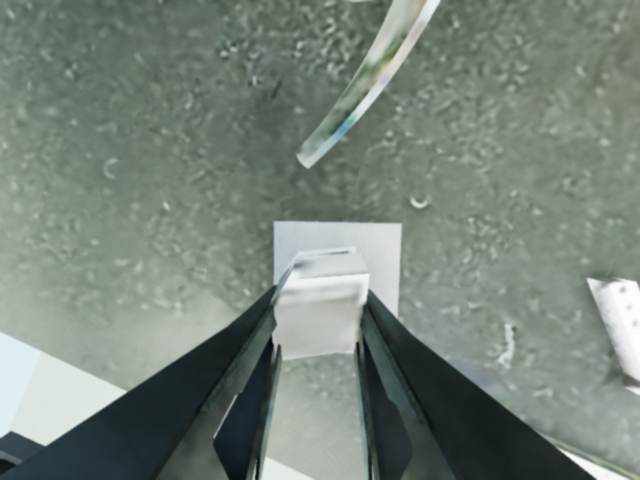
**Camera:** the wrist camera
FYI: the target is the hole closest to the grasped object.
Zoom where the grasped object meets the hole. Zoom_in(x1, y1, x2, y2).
zoom_in(240, 240, 420, 420)
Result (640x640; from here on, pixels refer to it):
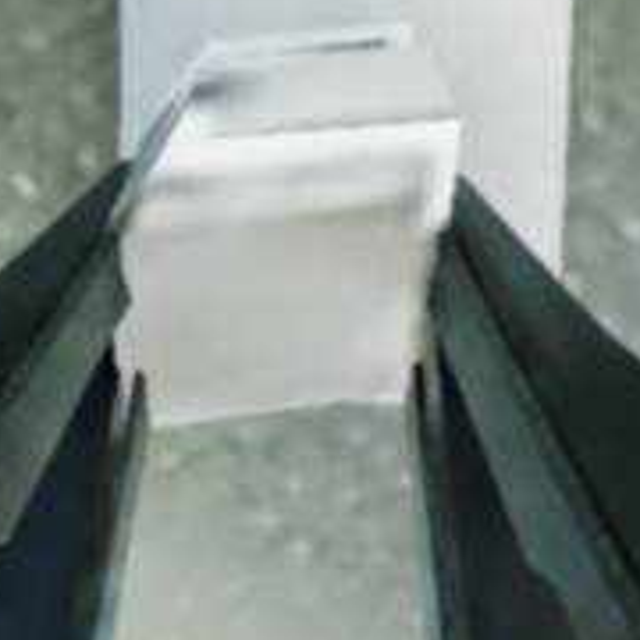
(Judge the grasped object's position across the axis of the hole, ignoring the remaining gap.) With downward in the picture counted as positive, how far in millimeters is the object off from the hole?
-5.6 mm
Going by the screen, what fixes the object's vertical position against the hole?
Bring it lower
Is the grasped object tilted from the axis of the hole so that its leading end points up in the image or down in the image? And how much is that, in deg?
up, 12°
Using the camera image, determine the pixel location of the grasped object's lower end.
(280, 197)
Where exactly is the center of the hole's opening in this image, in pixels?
(280, 169)
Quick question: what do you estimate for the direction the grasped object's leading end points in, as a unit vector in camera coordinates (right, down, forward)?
[0.02, -0.29, 0.96]
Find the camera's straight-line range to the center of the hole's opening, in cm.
13.7 cm
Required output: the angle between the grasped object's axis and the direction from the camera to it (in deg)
30°
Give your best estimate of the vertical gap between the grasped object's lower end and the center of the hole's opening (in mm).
32.0 mm
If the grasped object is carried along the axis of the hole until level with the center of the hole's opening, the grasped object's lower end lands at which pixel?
(282, 134)
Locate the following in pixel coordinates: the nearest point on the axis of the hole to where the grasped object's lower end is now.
(277, 243)
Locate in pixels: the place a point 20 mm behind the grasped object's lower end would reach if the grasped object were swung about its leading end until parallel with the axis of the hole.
(277, 261)
